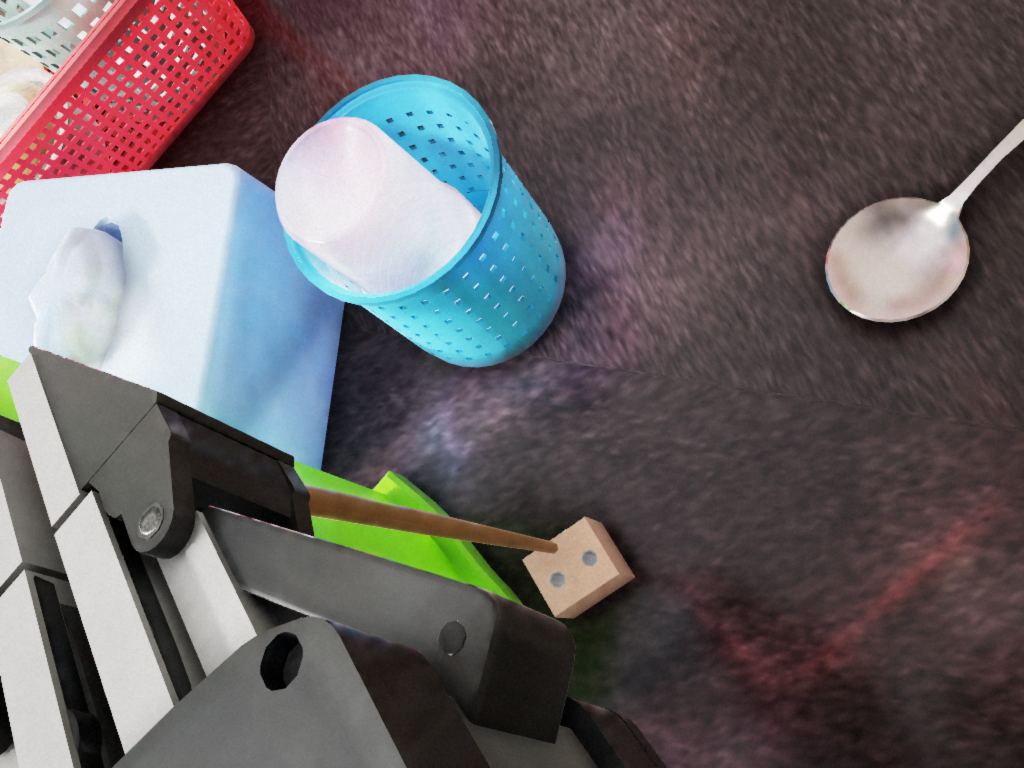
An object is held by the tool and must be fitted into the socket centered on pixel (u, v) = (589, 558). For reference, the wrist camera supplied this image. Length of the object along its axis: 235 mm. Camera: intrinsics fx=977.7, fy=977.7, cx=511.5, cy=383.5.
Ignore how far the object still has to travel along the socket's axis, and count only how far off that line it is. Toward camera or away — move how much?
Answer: 8 mm toward the camera.
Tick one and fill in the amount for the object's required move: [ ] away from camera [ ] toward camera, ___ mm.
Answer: Toward camera, 8 mm
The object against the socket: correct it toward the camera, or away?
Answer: toward the camera
